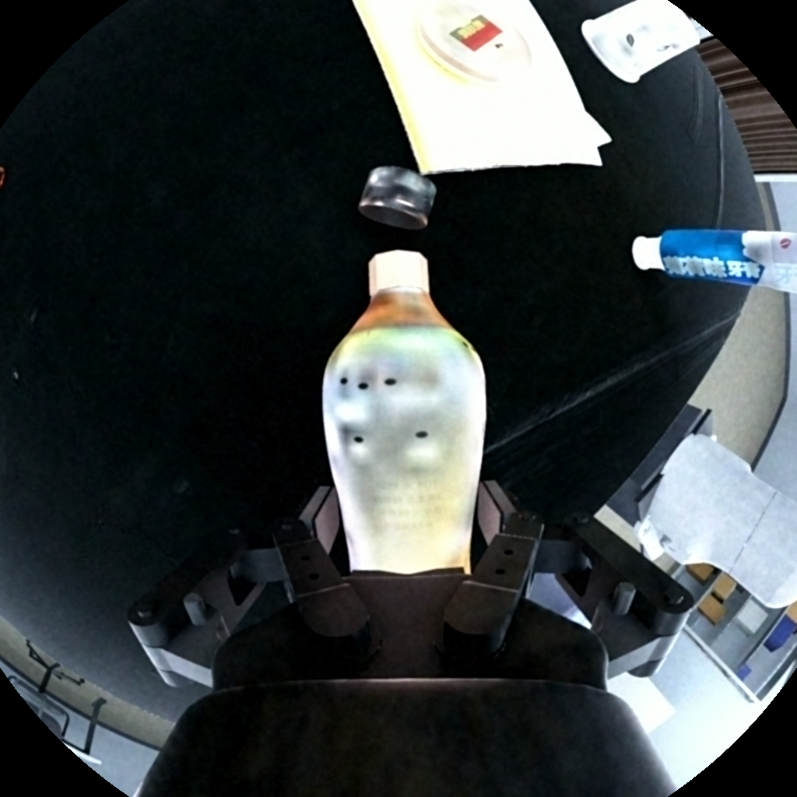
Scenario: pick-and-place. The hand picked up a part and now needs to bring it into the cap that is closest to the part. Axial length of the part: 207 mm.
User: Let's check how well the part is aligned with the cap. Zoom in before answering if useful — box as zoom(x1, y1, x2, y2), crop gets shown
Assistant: zoom(230, 130, 600, 500)
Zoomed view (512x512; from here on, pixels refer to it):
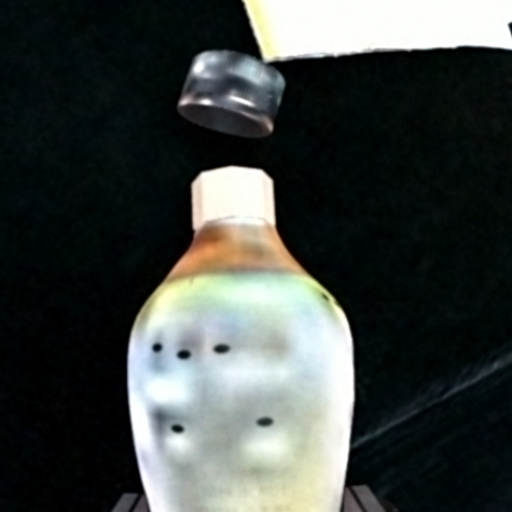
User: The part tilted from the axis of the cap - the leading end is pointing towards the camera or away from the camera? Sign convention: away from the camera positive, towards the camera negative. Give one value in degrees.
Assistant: +14
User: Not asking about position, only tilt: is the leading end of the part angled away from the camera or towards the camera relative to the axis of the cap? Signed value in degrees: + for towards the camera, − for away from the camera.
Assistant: -14
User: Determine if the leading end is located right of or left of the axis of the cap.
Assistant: Right
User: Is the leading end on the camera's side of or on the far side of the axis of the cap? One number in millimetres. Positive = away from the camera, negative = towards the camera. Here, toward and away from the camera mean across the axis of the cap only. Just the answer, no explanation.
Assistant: -0.7
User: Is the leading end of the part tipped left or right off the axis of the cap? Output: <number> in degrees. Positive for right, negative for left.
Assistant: -16
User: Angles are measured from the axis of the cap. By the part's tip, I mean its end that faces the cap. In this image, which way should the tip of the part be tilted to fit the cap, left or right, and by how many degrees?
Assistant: Right, 16 degrees
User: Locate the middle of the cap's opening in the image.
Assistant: (224, 120)
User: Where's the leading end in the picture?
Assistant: (232, 181)
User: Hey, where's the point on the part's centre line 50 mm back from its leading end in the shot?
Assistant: (238, 338)
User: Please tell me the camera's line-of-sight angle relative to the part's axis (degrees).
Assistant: 70°
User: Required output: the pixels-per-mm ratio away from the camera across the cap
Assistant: 0.8
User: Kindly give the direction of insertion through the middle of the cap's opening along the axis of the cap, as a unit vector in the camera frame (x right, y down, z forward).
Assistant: [0.26, -0.93, -0.26]
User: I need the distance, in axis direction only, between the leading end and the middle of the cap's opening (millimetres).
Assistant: 19.1 mm
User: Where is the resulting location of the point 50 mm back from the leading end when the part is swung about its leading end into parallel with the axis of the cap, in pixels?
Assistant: (191, 330)
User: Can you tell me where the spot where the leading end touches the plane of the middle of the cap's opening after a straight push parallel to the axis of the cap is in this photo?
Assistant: (247, 126)
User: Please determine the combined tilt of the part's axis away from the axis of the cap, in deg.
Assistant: 21°
